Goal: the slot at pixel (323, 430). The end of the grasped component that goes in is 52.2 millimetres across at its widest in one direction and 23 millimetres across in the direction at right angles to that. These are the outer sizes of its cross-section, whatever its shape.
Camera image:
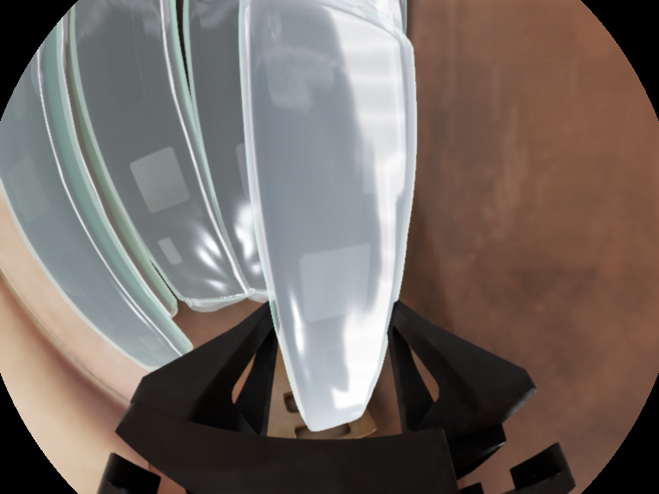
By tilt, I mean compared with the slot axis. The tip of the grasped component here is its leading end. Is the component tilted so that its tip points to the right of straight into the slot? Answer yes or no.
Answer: yes
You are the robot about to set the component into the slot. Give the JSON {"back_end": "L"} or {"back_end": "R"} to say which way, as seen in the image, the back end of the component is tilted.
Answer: {"back_end": "L"}
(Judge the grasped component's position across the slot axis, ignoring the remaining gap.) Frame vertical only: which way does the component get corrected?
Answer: Toward the bottom
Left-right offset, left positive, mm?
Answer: -8.6 mm
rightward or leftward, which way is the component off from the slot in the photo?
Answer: rightward
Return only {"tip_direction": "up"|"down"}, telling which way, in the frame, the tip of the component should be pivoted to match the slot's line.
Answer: {"tip_direction": "up"}
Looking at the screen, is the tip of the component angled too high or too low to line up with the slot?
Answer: Too low
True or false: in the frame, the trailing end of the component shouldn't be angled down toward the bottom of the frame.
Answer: False
